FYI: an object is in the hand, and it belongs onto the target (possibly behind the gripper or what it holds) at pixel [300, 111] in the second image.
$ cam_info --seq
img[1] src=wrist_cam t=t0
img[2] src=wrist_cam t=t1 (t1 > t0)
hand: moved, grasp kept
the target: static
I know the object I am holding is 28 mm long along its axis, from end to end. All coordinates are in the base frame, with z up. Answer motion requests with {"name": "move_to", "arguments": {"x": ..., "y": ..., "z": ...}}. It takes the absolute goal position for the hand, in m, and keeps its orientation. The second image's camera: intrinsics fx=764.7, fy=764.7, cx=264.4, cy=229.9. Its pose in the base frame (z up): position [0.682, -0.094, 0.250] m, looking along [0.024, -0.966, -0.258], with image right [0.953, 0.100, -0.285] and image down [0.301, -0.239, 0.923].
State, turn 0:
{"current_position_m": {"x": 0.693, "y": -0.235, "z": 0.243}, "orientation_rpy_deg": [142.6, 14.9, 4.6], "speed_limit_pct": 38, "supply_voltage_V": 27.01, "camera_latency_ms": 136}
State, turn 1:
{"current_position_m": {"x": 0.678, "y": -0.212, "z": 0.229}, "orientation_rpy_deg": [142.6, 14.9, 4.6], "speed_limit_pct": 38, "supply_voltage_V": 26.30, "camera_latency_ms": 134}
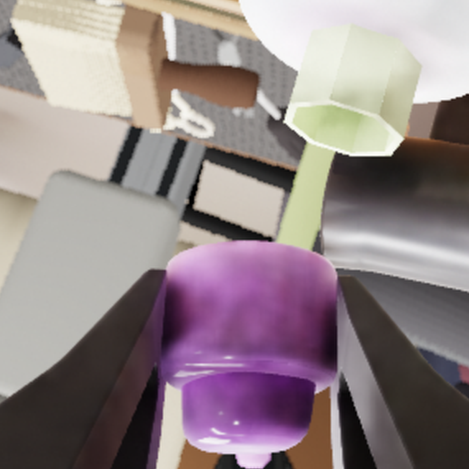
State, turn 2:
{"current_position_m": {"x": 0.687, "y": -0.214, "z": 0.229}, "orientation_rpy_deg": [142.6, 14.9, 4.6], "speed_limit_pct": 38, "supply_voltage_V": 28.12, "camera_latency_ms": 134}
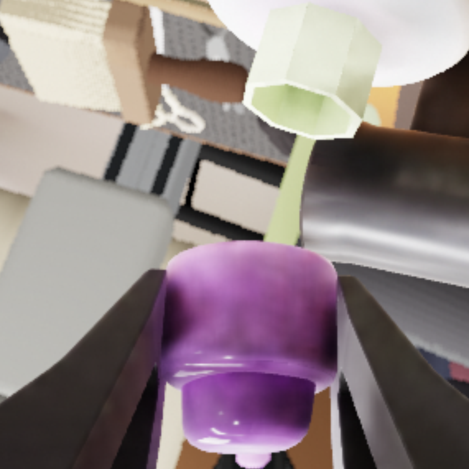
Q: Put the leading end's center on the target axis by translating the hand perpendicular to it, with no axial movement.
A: {"name": "move_to", "arguments": {"x": 0.687, "y": -0.218, "z": 0.229}}
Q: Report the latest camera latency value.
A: 134 ms
